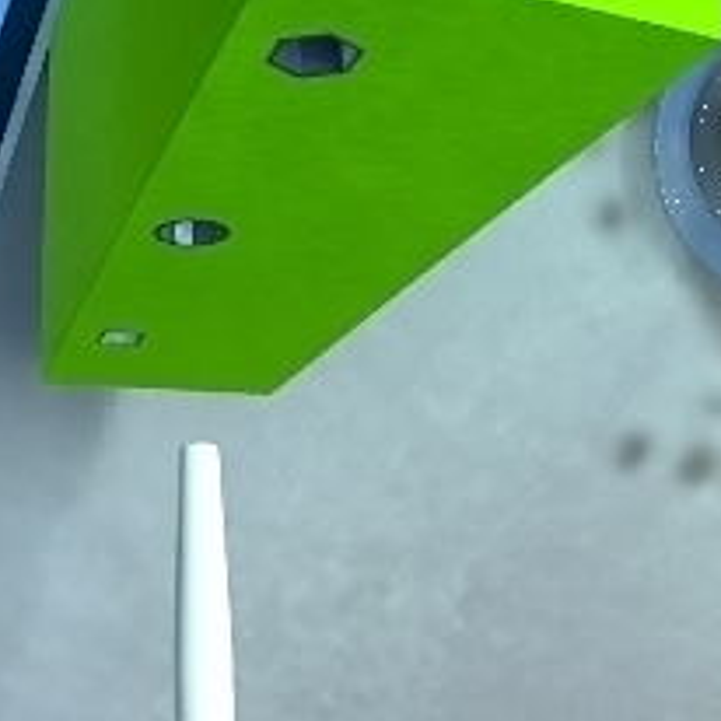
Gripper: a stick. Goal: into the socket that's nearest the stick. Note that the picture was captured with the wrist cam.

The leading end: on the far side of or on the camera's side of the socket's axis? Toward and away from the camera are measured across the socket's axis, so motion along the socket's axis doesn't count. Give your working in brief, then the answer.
Leading end at x=198, y=441, socket at x=191, y=232
Gap along the axis ≈ 17.6 mm
Pushed straight in, it lands at x=197, y=246
Its miss has a component of 13.2 px away from the camera
Scale that way ≈ 4.02 px/mm
Offset = 13.2 / 4.02 = 3.3 mm
Answer: far side
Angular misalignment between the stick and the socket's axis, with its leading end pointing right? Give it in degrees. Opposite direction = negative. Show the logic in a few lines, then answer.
Leading end at x=198, y=441
10 mm back along its center line: x=200, y=560
If it were straight, that would be at x=198, y=559
The difference has a component of 1.9 px right
At about 11.97 px/mm, that's 1.9 / 11.97 = 0.2 mm
Its rear end leans asin(0.2 / 10) = 1° that way, so its leading end points left
Answer: -1
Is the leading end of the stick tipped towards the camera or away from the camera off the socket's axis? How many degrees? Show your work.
If it were straight, the stick would be seen about 78° from end-on
It's seen about 82° from end-on
Its rear end leans 82 - 78 = 4° away from the camera, so its leading end points towards the camera
Answer: 4 degrees towards
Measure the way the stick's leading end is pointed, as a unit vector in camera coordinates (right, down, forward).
[-0.02, -1.00, 0.02]
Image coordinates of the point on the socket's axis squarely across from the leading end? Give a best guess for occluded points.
x=192, y=433
